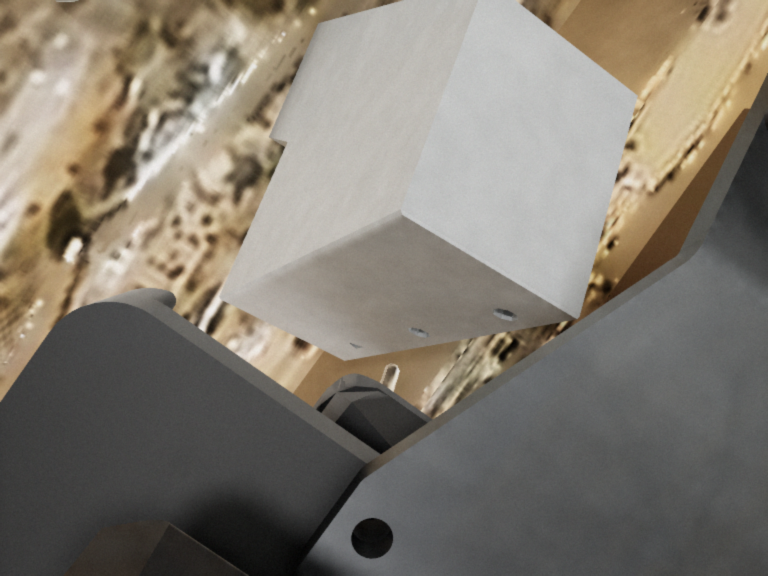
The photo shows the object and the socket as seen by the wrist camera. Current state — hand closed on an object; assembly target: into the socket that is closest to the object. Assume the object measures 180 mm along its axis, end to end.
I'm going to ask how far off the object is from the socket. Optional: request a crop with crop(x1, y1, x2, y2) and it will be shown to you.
crop(360, 310, 460, 410)
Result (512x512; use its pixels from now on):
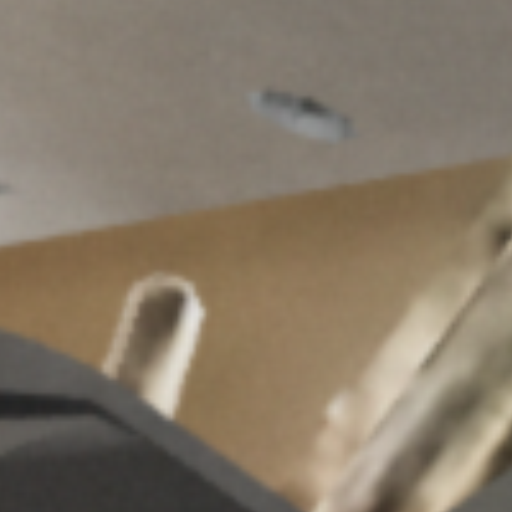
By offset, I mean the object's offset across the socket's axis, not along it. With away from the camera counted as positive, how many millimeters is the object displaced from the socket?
8.6 mm
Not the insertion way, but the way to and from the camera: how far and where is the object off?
8.6 mm too far from the camera
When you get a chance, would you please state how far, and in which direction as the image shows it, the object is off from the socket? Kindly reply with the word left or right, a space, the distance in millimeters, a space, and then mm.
left 3.1 mm
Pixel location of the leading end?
x=172, y=283
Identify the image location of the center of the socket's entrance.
x=302, y=116
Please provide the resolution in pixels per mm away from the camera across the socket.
6.9
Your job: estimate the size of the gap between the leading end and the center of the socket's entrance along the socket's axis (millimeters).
7.0 mm
